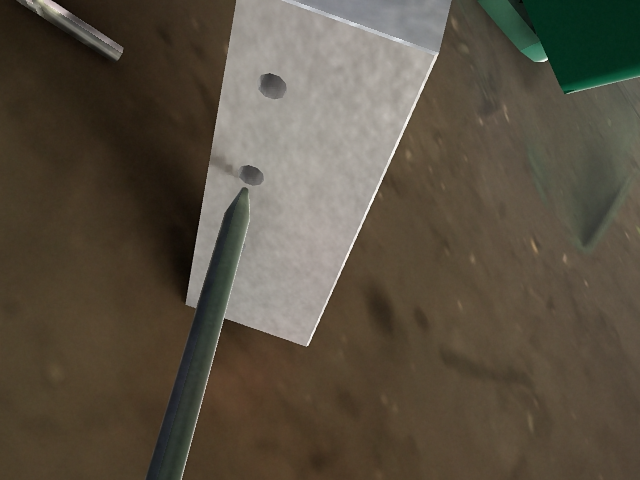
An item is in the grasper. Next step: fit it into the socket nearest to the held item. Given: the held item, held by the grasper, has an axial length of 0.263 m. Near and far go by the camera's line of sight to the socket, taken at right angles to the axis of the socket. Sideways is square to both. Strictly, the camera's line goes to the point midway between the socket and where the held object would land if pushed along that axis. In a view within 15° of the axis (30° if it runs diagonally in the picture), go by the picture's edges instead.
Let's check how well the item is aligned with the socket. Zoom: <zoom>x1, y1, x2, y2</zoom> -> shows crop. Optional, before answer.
<zoom>140, 140, 290, 290</zoom>
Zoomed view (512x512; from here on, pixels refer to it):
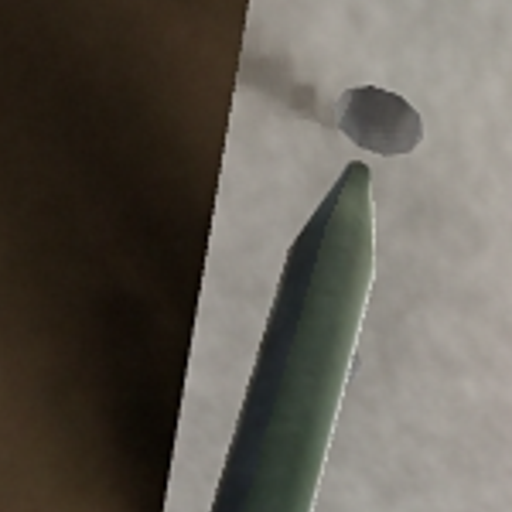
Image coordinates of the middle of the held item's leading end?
[357, 171]
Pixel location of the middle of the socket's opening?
[378, 121]
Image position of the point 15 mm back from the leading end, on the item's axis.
[314, 322]
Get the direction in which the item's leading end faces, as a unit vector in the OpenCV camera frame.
[0.12, -0.71, 0.69]
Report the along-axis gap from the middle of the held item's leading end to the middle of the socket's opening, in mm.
2.9
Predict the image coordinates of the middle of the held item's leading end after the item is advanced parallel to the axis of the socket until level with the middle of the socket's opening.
[369, 143]
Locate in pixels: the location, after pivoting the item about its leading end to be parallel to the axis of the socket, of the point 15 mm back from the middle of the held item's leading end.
[288, 327]
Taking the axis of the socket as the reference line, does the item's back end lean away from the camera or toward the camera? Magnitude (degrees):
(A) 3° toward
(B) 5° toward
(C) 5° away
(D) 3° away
B
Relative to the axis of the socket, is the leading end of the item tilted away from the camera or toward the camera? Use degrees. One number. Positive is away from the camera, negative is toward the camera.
5
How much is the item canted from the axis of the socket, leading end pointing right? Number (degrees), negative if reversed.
-6
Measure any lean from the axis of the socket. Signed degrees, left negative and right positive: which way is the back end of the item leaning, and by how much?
+6°
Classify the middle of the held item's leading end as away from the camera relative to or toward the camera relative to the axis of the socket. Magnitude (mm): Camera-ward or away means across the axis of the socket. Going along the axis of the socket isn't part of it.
2.5 mm away
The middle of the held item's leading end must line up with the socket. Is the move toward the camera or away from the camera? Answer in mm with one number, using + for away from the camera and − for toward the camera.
-2.5
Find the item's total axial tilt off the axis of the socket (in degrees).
8
